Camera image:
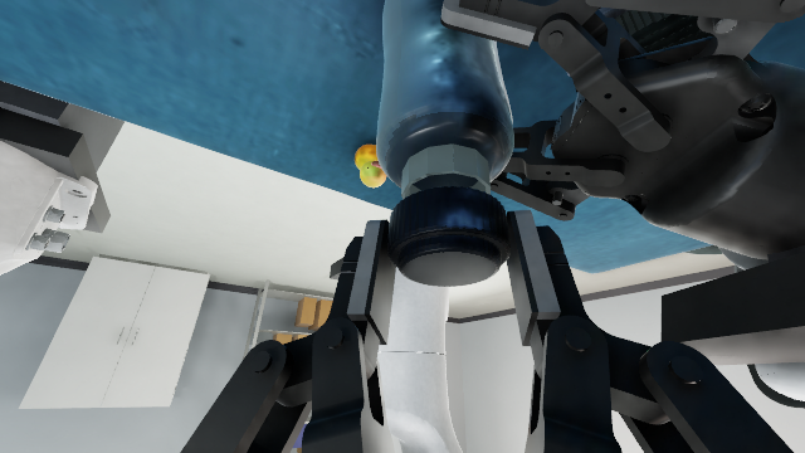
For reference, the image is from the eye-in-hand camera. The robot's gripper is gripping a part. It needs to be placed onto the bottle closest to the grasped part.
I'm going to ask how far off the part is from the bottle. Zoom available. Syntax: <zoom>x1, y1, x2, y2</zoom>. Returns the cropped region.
<zoom>320, 80, 560, 320</zoom>
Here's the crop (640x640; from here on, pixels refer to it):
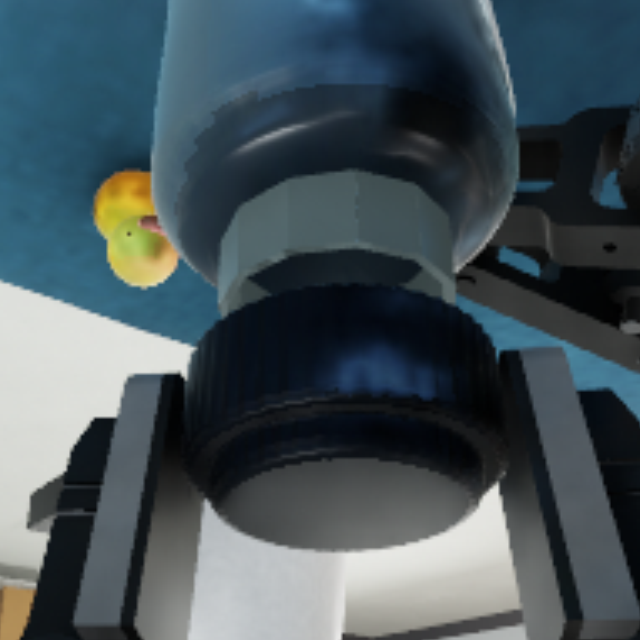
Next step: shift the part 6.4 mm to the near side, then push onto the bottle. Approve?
Not yet. That move goes the wrong way. Tilt the part's tail end 4 degrees to the far side, pivoting on its leading end. Shift the part 6.4 mm to the far side. Then guide it straight on.
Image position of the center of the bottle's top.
(335, 313)
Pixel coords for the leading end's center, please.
(338, 373)
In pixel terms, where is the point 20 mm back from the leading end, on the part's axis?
(342, 510)
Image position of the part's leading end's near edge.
(334, 279)
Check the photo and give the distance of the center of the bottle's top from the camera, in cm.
12.7 cm
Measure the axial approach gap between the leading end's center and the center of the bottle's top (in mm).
13.4 mm
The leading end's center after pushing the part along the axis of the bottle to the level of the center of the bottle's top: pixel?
(334, 290)
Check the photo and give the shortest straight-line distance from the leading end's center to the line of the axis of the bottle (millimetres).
6.4 mm
